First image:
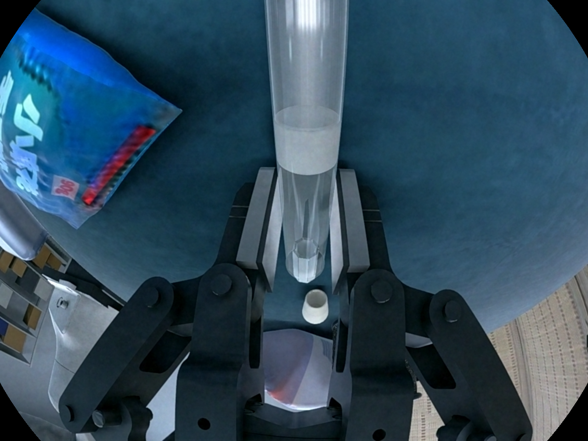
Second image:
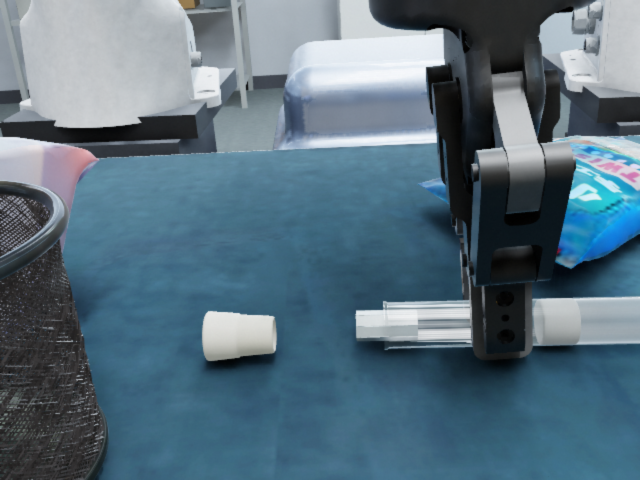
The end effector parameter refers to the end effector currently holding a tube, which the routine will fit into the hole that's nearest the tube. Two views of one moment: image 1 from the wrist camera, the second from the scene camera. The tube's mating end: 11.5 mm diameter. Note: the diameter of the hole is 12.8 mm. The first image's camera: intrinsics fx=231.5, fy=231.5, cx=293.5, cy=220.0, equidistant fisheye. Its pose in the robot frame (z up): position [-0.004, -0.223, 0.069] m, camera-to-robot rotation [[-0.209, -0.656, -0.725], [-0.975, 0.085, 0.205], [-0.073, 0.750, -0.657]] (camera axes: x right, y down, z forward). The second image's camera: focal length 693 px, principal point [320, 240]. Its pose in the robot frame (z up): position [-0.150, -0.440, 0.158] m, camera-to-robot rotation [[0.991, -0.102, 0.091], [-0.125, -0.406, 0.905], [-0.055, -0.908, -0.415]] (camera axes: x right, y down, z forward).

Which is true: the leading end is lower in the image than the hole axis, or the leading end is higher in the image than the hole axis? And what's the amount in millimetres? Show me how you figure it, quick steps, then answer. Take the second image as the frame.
Leading end at [356, 326], hole at [274, 334]
Gap along the axis ≈ 32.6 mm
Pushed straight in, it lands at [276, 328]
Its miss has a component of 6.4 px toward the top of the picture
Scale that way ≈ 2.5 px/mm
Offset = 6.4 / 2.5 = 2.6 mm
Answer: Higher, 2.6 mm
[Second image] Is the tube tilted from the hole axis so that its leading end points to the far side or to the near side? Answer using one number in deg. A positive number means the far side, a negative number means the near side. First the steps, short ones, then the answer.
If it were straight, the tube would be seen about 90° from end-on
It's seen about 88° from end-on
Its back end leans 90 - 88 = 2° to the near side, so its leading end points to the far side
Answer: +2
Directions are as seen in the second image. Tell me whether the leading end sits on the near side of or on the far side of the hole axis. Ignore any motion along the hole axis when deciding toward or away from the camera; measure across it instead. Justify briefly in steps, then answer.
The second image: leading end at [356, 326], hole at [274, 334]
The first image: leading end at [304, 273], hole at [316, 298]
Let g be the gap along the axis, d the offset away from the second image's camera, and s the offset downward in the second image
s ≈ -2.6 mm
In the second image it looks 33.2 mm out along the axis: 0.99 g + 0.12 d = 33.2
In the first image it looks -7.3 mm across the axis (right is positive): -0.87 d + 0.49 s = -7.3
Solving: g = 32.7 mm, d = 6.9 mm
Answer: Far side
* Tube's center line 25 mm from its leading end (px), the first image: [305, 247]
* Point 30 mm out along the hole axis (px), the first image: [318, 278]
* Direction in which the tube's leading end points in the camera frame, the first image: [0.03, 0.66, 0.75]
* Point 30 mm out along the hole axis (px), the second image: [349, 332]
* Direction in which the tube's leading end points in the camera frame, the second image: [-1.00, 0.03, 0.08]
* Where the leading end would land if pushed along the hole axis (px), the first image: [305, 296]
